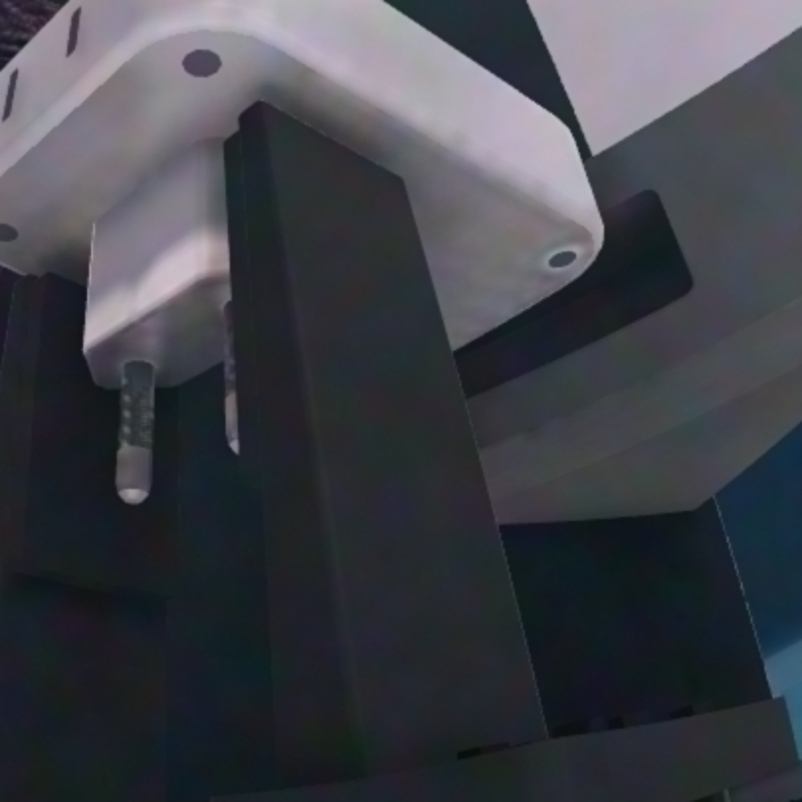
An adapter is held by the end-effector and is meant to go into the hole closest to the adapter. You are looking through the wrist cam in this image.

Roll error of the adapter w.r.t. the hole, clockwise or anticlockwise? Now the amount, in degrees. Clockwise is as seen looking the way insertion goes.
0 degrees

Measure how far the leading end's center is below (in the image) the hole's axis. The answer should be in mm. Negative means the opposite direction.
0.0

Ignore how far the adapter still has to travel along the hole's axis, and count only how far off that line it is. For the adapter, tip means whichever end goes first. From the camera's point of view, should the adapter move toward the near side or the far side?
Toward the near side.

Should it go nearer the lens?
Yes

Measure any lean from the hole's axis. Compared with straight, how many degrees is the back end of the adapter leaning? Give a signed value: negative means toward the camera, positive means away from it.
+11°

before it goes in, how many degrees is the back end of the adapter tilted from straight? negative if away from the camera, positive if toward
-11°

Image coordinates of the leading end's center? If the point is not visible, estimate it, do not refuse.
(476, 284)

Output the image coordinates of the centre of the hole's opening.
(524, 312)

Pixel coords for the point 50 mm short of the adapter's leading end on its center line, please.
(253, 176)

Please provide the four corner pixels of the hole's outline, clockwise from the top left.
(374, 324), (653, 182), (696, 289), (394, 428)

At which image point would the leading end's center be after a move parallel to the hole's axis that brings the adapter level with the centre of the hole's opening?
(517, 307)
